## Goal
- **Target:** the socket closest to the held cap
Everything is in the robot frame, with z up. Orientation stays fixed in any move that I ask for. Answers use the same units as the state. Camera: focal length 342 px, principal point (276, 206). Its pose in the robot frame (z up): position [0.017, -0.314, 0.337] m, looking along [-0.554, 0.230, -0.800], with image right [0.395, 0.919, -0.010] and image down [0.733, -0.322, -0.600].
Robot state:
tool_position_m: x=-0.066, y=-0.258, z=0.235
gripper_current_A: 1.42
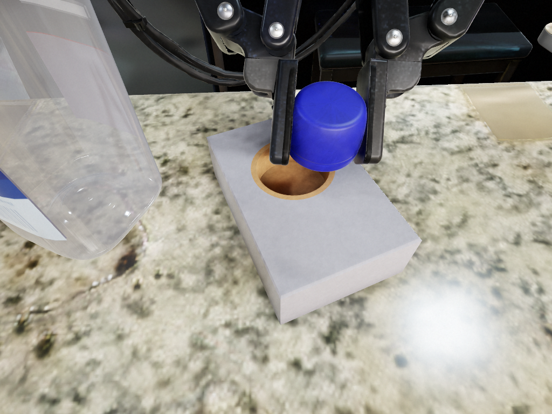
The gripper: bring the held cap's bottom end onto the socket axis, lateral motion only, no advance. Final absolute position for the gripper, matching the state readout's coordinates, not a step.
x=-0.069, y=-0.270, z=0.235
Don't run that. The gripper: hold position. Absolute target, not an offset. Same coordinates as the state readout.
x=-0.066, y=-0.258, z=0.235
